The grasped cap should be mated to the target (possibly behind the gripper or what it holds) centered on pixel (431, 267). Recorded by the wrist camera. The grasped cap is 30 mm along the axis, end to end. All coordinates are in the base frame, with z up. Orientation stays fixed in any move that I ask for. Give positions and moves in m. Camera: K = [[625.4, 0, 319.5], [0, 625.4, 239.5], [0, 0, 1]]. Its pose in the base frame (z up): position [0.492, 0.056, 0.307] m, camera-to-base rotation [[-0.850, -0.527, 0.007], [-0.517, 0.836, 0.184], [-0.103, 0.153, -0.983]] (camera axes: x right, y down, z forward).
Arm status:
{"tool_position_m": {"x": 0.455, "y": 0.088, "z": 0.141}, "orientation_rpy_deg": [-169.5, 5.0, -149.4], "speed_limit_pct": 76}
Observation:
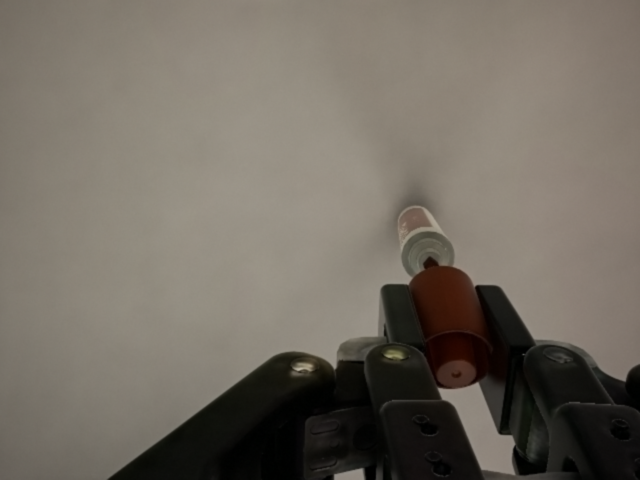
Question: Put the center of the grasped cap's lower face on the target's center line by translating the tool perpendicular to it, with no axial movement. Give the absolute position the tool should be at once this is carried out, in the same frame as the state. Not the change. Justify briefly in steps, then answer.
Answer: Now at {"x": 0.455, "y": 0.088, "z": 0.141}
Move by {"x": 0.001, "y": -0.001, "z": 0.000}
x: 0.455 + 0.001 = 0.456
y: 0.088 - 0.001 = 0.087
z: 0.141 + 0.000 = 0.141
Answer: {"x": 0.456, "y": 0.087, "z": 0.141}
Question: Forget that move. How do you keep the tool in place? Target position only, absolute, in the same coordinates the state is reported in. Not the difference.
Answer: {"x": 0.455, "y": 0.088, "z": 0.141}
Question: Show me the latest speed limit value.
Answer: 76%
